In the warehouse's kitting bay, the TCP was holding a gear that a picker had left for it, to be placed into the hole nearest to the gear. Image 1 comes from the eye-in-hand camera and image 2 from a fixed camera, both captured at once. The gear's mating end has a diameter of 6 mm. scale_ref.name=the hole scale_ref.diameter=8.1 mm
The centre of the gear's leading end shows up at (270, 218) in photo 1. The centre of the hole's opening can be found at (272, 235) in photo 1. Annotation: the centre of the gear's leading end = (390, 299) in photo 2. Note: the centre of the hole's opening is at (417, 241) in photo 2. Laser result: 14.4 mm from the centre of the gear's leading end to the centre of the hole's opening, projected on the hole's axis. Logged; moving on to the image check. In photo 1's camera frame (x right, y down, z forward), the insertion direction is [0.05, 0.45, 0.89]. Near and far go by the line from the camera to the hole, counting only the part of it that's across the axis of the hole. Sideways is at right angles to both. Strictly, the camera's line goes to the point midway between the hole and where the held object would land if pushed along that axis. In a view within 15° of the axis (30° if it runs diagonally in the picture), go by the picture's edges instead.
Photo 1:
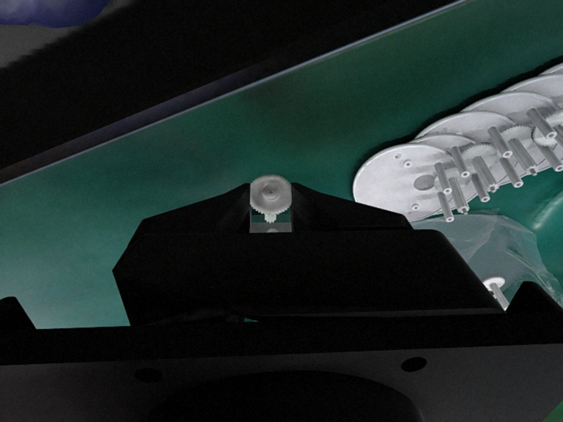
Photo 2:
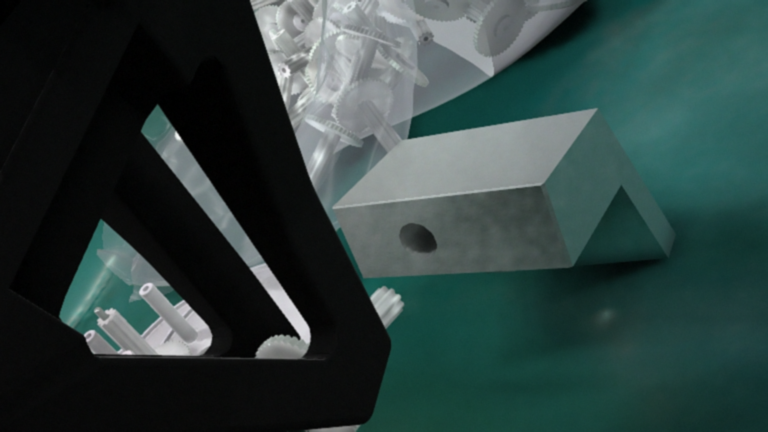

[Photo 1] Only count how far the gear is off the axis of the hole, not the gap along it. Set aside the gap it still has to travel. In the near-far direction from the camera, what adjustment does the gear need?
Move it nearer the camera.
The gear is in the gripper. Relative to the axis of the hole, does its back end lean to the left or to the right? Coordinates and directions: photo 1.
right
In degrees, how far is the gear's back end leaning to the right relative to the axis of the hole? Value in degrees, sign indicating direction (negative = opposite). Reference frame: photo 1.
4.8
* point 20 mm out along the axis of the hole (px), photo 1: (269, 219)
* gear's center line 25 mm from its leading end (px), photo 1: (270, 194)
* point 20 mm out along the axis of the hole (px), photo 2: (367, 301)
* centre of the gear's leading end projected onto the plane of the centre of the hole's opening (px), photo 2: (425, 256)
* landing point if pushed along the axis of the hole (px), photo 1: (272, 229)
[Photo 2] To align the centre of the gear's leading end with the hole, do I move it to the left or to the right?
left
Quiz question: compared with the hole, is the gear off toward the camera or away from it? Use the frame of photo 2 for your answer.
Away from it
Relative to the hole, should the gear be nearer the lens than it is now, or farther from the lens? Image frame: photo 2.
Nearer
